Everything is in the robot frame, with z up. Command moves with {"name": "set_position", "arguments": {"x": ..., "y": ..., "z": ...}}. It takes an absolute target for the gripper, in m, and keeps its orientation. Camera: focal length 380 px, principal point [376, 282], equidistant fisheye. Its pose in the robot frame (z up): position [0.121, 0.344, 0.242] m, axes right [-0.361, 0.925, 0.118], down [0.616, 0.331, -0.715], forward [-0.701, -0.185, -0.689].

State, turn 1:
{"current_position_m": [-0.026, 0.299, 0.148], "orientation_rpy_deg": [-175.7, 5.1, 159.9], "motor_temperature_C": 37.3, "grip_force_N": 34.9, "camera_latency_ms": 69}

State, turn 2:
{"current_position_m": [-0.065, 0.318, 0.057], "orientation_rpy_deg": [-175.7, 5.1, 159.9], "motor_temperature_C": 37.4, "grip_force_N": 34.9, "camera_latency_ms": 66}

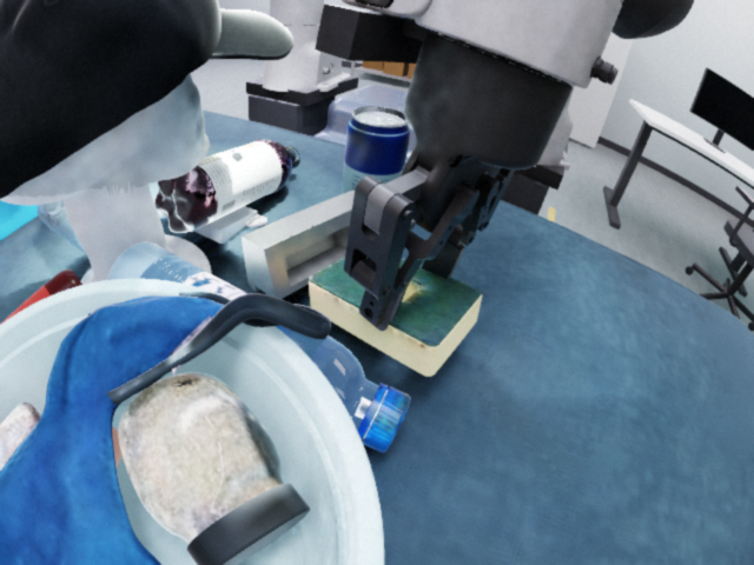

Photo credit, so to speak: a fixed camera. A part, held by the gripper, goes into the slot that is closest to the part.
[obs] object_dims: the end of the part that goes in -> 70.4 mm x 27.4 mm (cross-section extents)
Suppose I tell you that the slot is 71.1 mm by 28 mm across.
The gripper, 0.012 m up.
{"name": "set_position", "arguments": {"x": -0.065, "y": 0.318, "z": 0.069}}
